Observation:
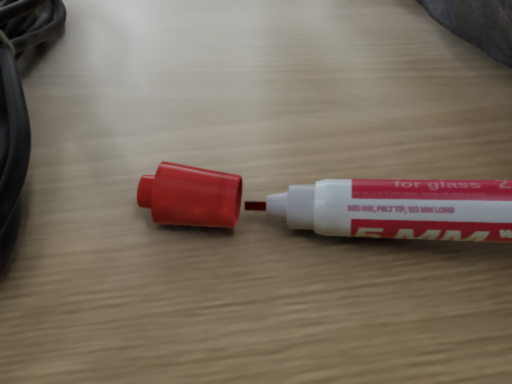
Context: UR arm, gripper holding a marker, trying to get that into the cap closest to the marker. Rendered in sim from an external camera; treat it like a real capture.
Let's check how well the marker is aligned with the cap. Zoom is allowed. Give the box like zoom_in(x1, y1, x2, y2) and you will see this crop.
zoom_in(200, 120, 360, 280)
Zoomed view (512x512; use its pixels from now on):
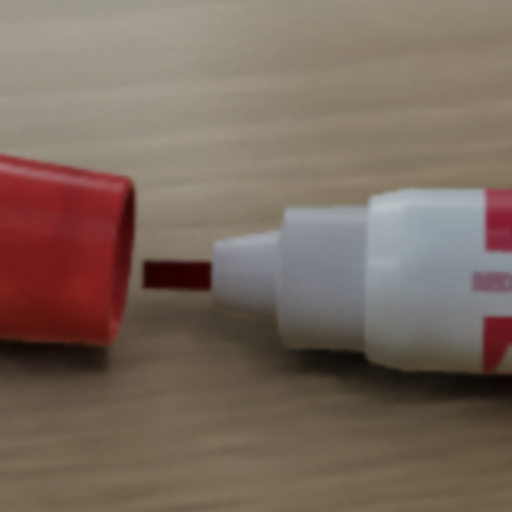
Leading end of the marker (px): x=144, y=274
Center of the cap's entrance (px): x=122, y=261
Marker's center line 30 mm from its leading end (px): x=474, y=281
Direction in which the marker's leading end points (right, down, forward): [-0.99, -0.02, 0.14]
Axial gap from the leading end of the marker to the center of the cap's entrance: 2 mm
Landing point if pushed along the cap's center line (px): x=125, y=272
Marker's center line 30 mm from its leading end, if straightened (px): x=471, y=311
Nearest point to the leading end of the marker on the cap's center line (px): x=141, y=263

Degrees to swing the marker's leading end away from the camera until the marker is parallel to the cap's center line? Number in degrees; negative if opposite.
-3.3

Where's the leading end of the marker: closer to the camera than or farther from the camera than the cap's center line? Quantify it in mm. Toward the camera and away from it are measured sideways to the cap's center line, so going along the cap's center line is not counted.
Can't tell exactly from this view: probably between 1 mm farther and 12 mm farther. A closer look or another angle would help.

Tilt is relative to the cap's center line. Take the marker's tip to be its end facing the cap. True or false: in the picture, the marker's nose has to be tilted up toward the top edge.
True

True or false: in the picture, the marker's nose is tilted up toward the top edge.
False

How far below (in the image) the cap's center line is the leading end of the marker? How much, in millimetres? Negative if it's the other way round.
1
